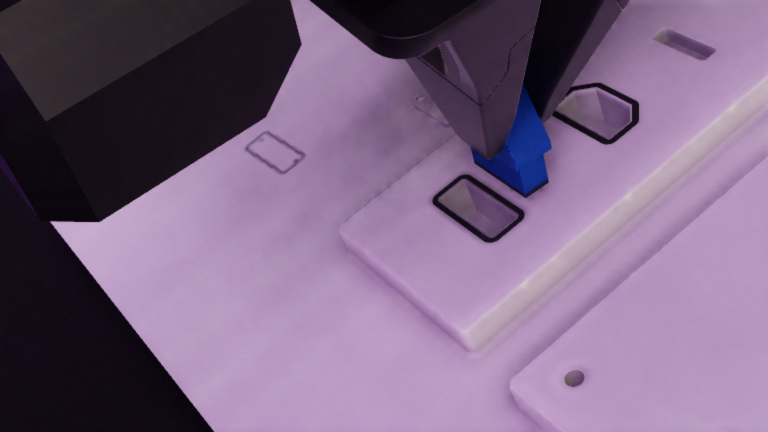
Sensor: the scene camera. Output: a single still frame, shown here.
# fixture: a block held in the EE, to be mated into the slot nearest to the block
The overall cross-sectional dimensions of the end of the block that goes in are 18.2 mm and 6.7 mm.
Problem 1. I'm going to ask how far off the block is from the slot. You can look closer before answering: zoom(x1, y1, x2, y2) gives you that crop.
zoom(390, 40, 670, 320)
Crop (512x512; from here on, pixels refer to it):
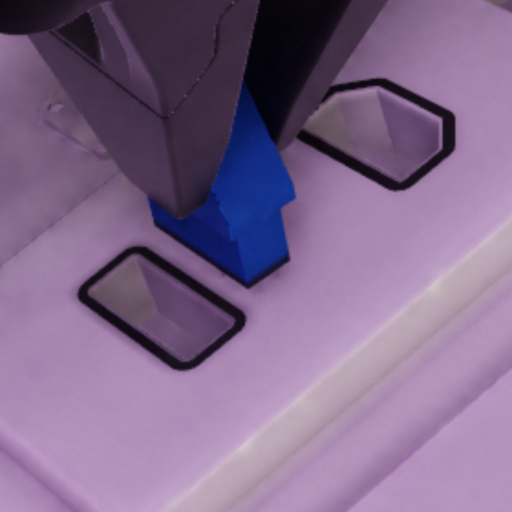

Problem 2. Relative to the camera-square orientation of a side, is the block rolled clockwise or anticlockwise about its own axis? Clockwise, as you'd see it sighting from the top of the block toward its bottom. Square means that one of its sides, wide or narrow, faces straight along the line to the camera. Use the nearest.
Anticlockwise

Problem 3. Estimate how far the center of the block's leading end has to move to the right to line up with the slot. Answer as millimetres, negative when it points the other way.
-9.8

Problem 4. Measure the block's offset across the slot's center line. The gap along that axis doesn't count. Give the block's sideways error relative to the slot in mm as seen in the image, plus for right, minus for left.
+9.8 mm

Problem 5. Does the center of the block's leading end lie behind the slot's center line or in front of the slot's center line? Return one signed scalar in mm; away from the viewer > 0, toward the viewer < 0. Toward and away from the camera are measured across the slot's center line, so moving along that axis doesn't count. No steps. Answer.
3.4

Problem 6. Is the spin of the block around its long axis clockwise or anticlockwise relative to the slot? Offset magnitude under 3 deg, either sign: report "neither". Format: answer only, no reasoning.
neither

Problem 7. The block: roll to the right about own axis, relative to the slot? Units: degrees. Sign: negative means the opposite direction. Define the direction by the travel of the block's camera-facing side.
0

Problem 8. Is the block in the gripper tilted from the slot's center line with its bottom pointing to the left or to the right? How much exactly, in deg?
Left, 6 deg

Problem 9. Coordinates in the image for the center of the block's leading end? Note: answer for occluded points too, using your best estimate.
(221, 242)

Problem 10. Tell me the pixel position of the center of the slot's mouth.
(159, 306)

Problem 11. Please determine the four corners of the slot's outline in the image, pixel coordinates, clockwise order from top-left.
(89, 291), (134, 254), (233, 321), (186, 360)

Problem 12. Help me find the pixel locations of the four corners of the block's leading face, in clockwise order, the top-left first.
(154, 225), (195, 197), (291, 259), (248, 289)

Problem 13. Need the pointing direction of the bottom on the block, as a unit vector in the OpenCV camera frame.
[0.25, 0.72, 0.65]

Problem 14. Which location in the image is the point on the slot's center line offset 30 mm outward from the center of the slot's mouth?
(83, 126)

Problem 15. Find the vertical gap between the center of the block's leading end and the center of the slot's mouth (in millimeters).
2.9 mm

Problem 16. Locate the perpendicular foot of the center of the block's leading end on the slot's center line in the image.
(152, 289)

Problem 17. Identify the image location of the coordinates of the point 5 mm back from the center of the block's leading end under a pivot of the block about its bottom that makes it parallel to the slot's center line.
(210, 213)

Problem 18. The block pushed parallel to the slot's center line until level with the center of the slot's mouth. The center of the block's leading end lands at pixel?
(227, 258)
